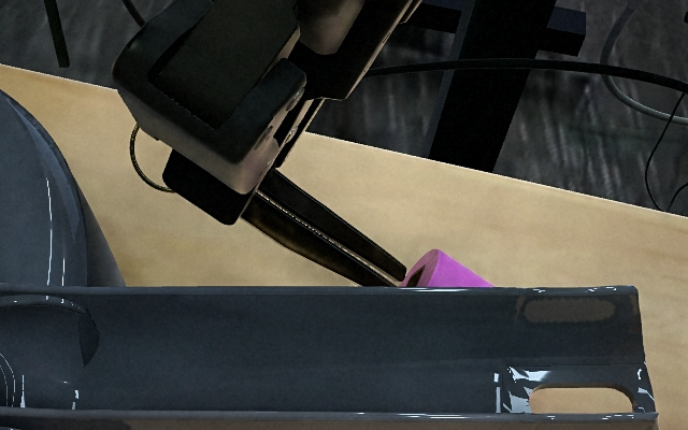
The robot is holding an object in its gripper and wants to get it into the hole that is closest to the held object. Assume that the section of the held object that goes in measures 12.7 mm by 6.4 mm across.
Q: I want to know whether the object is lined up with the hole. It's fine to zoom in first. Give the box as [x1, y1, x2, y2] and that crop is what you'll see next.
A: [220, 120, 440, 340]
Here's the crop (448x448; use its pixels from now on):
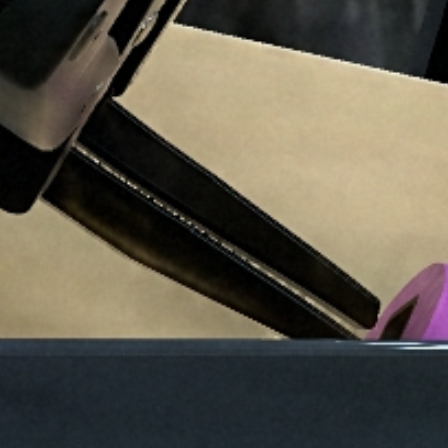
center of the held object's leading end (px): (366, 341)
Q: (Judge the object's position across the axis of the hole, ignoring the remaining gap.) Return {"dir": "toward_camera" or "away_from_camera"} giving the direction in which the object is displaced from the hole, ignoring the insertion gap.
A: {"dir": "away_from_camera"}
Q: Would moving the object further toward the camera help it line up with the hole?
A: Yes
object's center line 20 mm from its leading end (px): (239, 256)
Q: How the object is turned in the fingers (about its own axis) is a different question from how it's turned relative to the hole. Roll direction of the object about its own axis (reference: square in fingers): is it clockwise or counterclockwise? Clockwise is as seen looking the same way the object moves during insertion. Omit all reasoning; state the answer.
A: clockwise
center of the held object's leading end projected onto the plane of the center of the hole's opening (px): (379, 350)
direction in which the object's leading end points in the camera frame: [0.82, 0.55, 0.16]
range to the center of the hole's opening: 30.6 cm
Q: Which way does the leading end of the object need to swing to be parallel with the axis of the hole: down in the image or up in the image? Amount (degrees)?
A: 0.8 degrees up
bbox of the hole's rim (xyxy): [349, 305, 413, 405]
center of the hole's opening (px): (382, 354)
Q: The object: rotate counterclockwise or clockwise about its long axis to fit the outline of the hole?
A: counterclockwise
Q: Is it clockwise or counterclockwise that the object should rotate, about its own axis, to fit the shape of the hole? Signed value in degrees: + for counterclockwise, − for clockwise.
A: 21.8
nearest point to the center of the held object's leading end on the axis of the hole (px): (368, 345)
